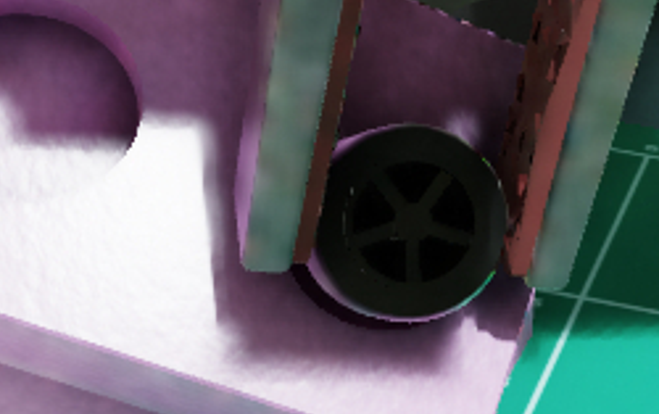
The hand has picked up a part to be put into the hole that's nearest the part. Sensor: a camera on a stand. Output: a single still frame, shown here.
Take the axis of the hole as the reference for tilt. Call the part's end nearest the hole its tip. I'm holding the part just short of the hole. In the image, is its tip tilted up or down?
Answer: Up
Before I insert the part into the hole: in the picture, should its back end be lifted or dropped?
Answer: Lifted
